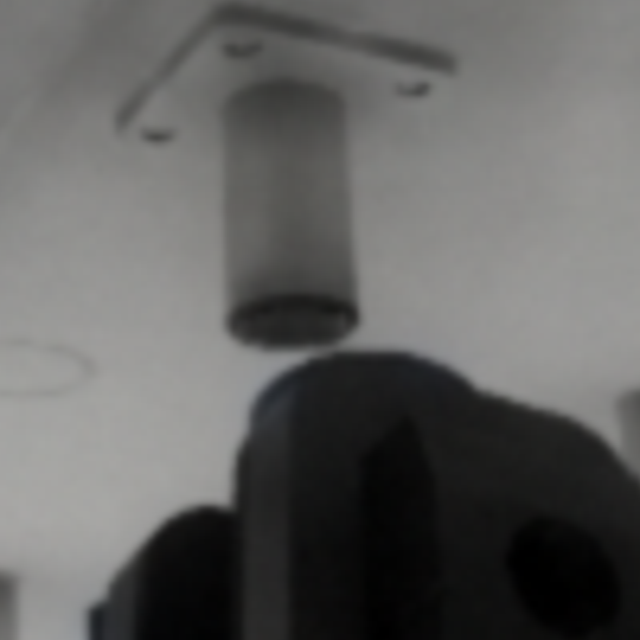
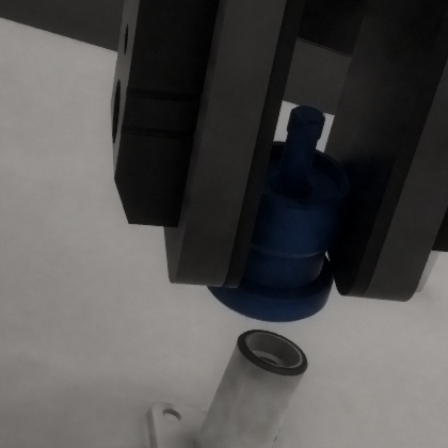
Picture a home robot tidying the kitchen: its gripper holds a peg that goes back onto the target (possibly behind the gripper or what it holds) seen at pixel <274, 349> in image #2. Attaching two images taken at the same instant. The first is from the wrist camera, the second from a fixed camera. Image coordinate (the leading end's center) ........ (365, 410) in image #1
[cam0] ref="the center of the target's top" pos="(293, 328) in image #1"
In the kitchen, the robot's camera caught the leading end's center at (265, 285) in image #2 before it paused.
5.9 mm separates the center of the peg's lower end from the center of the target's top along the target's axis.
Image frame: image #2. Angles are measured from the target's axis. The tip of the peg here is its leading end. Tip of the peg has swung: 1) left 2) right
2
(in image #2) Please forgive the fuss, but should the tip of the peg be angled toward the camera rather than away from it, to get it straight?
Yes
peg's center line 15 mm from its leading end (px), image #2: (293, 171)
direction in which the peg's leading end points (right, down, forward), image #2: [-0.18, 0.80, 0.58]
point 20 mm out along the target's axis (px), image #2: (341, 194)
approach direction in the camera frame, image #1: [-0.08, -0.90, 0.42]
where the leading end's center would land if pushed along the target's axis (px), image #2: (246, 328)
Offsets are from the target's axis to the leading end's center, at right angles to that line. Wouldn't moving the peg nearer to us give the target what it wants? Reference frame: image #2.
Yes
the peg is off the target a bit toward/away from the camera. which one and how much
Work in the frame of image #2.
away, 2 mm
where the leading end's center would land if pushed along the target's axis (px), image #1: (360, 320)
